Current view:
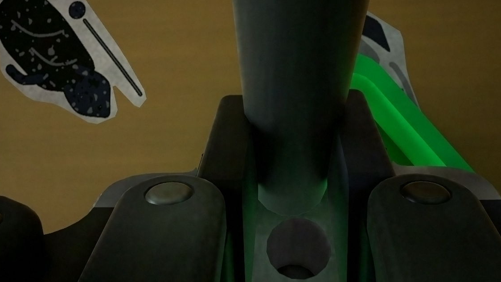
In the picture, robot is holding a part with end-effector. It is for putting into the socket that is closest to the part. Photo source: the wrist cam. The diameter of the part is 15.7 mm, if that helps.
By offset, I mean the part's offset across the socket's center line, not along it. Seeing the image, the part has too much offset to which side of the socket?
The left
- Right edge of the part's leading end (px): (326, 186)
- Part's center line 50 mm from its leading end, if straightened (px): (301, 19)
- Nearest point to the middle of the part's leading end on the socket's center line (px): (305, 190)
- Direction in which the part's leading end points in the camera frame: [0.02, 0.44, 0.90]
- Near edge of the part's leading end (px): (285, 218)
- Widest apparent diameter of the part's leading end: 73 px
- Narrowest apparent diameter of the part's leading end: 68 px
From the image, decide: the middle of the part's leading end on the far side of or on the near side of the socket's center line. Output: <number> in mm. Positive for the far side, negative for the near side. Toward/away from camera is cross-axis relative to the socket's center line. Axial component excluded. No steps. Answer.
2
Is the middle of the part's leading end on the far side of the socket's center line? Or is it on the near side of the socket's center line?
Far side
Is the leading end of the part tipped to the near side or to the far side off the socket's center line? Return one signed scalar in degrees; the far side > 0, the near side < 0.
8.1
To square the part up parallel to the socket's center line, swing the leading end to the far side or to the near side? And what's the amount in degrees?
Near side, 8.1 deg
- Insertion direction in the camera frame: [0.00, 0.56, 0.83]
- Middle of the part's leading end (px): (289, 182)
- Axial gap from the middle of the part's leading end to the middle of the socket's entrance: 32 mm
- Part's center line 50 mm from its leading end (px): (296, 58)
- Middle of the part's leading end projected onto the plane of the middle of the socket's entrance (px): (285, 240)
